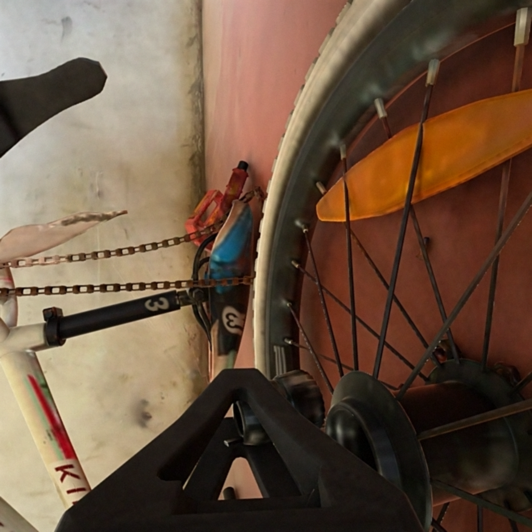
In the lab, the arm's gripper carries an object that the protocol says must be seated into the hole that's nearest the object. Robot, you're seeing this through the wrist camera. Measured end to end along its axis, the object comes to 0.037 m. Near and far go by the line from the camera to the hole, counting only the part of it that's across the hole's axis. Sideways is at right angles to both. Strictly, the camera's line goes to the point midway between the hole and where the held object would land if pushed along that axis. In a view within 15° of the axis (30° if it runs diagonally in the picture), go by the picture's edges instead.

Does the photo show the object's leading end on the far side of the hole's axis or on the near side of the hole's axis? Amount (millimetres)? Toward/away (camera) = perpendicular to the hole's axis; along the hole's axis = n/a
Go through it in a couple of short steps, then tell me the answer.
Leading end at (312, 398), hole at (348, 458)
Gap along the axis ≈ 6.5 mm
Pushed straight in, it lands at (326, 395)
Its miss has a component of 6.6 px to the far side
Scale that way ≈ 1.16 px/mm
Offset = 6.6 / 1.16 = 5.7 mm
Answer: far side, 5.7 mm

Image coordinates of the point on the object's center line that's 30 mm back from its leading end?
(240, 418)

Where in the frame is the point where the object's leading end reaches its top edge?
(303, 369)

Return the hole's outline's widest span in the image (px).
110 px

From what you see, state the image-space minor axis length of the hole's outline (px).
43 px

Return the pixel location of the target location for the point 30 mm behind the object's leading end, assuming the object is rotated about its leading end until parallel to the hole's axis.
(239, 409)
